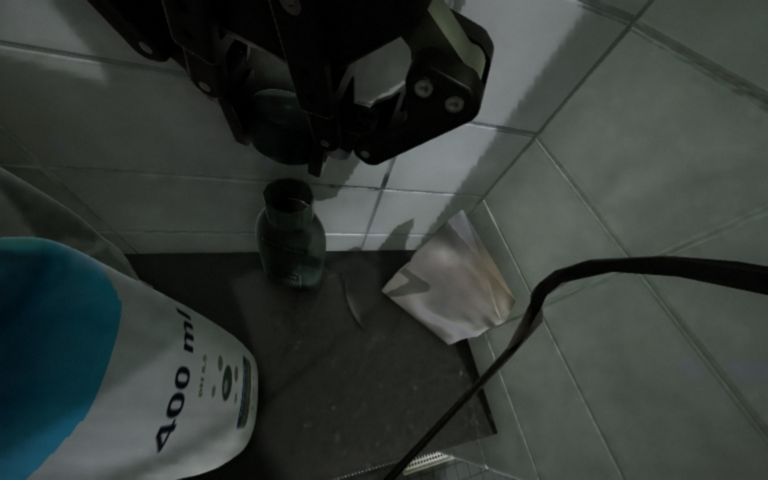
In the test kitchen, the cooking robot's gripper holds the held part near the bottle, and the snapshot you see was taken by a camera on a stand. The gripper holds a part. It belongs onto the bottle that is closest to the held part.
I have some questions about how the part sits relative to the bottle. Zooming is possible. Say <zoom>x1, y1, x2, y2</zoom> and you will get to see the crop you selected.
<zoom>180, 90, 340, 250</zoom>
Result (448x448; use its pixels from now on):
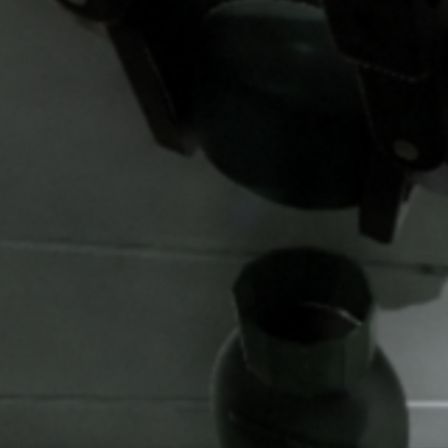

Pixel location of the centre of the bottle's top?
x=307, y=294

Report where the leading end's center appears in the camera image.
x=294, y=153

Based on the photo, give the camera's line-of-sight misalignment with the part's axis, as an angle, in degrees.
50°

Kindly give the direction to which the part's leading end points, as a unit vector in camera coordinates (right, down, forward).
[-0.40, 0.51, 0.76]

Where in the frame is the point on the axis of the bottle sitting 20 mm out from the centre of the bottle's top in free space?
x=303, y=232

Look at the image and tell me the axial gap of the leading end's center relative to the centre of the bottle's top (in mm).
31.7 mm

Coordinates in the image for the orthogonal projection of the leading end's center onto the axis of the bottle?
x=299, y=188

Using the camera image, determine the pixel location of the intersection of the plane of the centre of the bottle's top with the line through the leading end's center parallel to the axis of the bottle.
x=302, y=261

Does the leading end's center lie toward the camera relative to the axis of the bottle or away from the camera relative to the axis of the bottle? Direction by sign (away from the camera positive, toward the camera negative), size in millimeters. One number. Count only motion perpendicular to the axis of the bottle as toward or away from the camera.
10.9

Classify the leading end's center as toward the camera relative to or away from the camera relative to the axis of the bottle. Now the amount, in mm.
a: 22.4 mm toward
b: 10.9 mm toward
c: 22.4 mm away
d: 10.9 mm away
d

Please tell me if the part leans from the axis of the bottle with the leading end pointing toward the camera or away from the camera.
Away

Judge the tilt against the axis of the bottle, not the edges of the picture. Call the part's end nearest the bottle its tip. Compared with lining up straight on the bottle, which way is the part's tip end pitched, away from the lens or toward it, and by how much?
Away from the lens, 2°

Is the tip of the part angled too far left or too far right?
Too far left

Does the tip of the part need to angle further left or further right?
Further right

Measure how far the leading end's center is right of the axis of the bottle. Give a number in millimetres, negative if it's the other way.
-0.6

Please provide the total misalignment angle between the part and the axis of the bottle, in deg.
9°

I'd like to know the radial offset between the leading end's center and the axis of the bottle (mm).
10.9 mm
